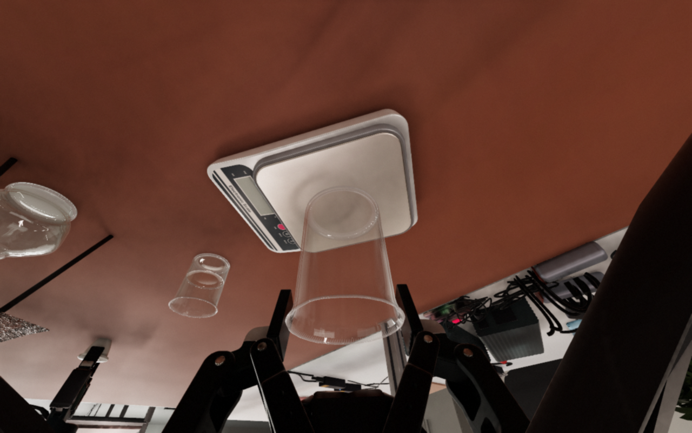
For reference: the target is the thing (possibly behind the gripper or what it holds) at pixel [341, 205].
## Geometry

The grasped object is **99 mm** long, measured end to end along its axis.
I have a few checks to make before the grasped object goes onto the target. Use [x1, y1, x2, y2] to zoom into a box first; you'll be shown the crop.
[120, 20, 520, 420]
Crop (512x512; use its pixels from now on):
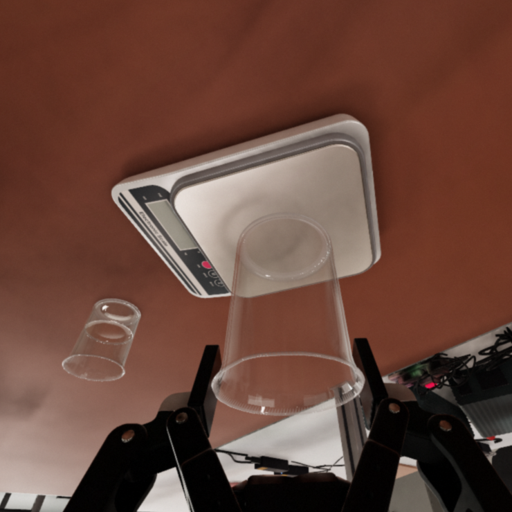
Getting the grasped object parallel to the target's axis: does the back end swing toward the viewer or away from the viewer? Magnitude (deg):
toward, 0.7 degrees
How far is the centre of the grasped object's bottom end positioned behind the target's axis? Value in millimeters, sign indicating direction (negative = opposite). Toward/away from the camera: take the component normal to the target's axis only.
-16.4
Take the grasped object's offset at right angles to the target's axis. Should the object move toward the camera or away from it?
away
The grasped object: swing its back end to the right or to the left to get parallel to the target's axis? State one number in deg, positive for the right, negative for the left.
1.1
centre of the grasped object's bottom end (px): [284, 247]
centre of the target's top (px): [283, 236]
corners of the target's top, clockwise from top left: [163, 193], [358, 136], [375, 270], [236, 301]
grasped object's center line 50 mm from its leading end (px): [286, 306]
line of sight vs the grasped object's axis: 44.3 degrees
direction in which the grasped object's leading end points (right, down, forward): [-0.03, -0.71, 0.71]
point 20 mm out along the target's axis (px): [284, 254]
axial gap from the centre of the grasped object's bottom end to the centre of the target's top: 30.1 mm
